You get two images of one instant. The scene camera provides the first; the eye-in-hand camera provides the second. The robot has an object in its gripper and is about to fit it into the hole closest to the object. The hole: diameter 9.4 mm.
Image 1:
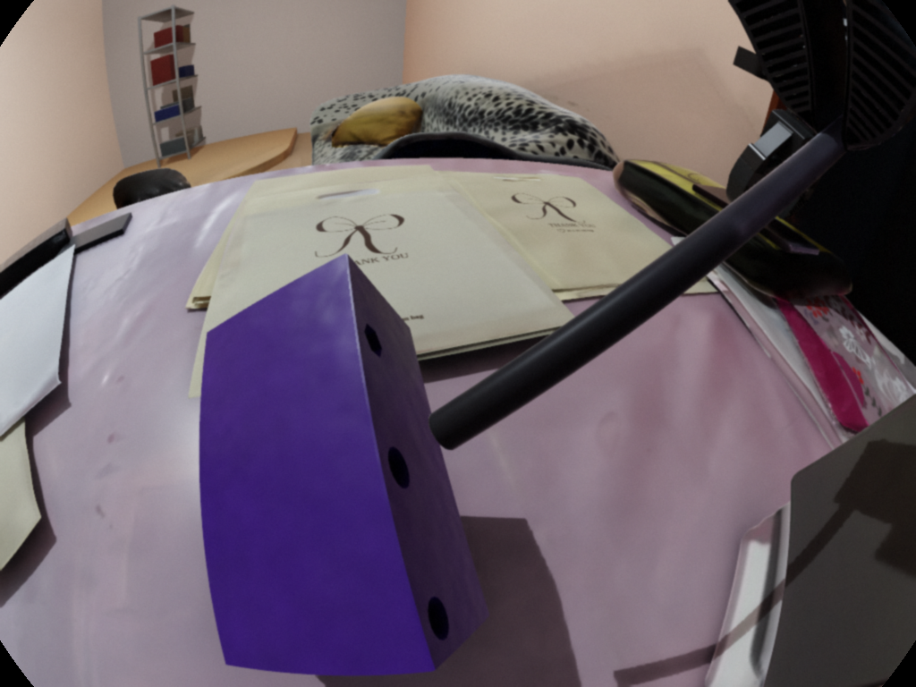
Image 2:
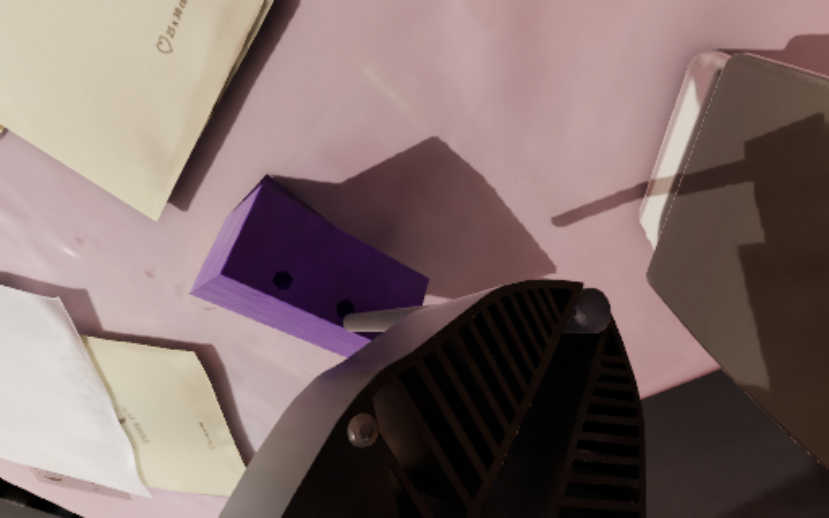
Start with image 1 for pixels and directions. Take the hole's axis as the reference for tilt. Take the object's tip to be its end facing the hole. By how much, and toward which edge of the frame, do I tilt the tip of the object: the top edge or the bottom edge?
11° toward the top edge
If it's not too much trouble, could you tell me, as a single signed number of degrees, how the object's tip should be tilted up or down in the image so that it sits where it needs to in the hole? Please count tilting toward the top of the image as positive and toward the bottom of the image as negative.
+11°
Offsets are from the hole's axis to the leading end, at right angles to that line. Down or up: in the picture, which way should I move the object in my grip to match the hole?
down
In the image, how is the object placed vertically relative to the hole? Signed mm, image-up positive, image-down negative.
+4 mm
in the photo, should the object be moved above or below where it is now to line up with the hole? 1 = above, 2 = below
2
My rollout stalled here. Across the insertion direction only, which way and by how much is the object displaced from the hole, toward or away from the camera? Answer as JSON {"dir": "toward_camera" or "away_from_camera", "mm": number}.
{"dir": "toward_camera", "mm": 8}
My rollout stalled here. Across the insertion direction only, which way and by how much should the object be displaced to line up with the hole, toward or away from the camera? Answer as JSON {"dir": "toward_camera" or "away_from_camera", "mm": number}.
{"dir": "away_from_camera", "mm": 8}
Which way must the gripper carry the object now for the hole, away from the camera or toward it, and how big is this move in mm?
Away from the camera, 8 mm.
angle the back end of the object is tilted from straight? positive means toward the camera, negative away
+5°
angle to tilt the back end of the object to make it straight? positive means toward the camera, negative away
-5°
